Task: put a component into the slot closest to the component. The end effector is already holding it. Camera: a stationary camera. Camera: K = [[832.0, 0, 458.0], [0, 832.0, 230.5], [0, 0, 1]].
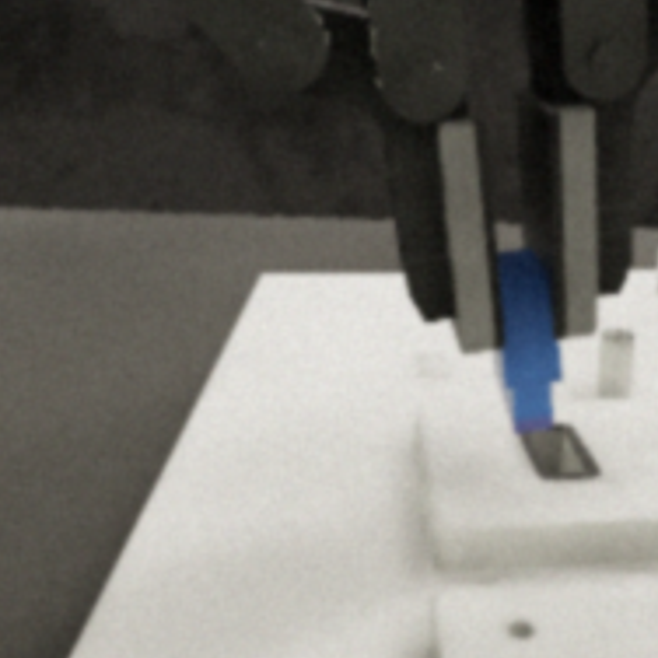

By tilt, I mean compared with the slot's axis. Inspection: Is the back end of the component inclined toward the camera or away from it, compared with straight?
The back end is inclined 15° toward the camera.
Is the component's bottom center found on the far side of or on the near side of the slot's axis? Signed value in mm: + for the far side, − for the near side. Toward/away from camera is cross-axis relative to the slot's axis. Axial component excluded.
-10.4
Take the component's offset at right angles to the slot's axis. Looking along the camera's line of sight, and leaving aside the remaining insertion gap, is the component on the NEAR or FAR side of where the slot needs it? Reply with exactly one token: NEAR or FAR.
NEAR
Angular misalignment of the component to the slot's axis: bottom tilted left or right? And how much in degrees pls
4° right
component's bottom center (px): (522, 399)
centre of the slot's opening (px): (556, 449)
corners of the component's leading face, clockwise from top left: (494, 373), (528, 368), (553, 428), (515, 434)
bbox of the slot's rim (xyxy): [526, 427, 589, 474]
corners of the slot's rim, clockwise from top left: (526, 429), (563, 427), (589, 472), (548, 474)
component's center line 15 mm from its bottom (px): (518, 325)
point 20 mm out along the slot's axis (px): (560, 347)
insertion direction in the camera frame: [-0.02, 0.98, 0.18]
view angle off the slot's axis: 65°
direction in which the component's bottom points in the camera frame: [0.08, 0.91, 0.41]
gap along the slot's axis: 13.7 mm
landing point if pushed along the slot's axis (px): (519, 472)
